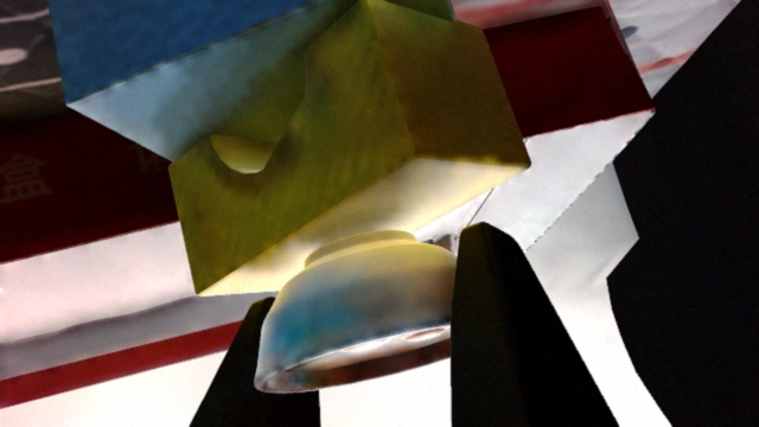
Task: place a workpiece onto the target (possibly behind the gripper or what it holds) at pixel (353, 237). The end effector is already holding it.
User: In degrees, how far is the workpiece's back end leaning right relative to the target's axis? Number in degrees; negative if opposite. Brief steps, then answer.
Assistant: Leading end at (360,250)
10 mm back along its center line: (373,307)
If it were straight, that would be at (376,307)
The difference has a component of 2.6 px left
At about 6.08 px/mm, that's 2.6 / 6.08 = 0.4 mm
Its back end leans asin(0.4 / 10) = 2° that way, so its leading end points right
=> -2
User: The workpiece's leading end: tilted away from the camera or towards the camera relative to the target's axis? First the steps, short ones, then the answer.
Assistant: If it were straight, the workpiece would be seen about 76° from end-on
It's seen about 73° from end-on
Its back end leans 76 - 73 = 3° towards the camera, so its leading end points away from the camera
=> Away
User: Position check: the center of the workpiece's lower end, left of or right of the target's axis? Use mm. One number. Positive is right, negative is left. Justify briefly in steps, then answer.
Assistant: Leading end at (360,250), target at (353,237)
Gap along the axis ≈ 3.1 mm
Pushed straight on, it lands at (355,233)
Its miss has a component of 2.4 px right
Scale that way ≈ 5.85 px/mm
Offset = 2.4 / 5.85 = 0.4 mm
=> 0.4
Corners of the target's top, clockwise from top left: (192,298), (417,154), (537,167), (313,290)
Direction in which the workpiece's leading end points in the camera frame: [-0.23, -0.92, 0.33]
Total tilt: 3°
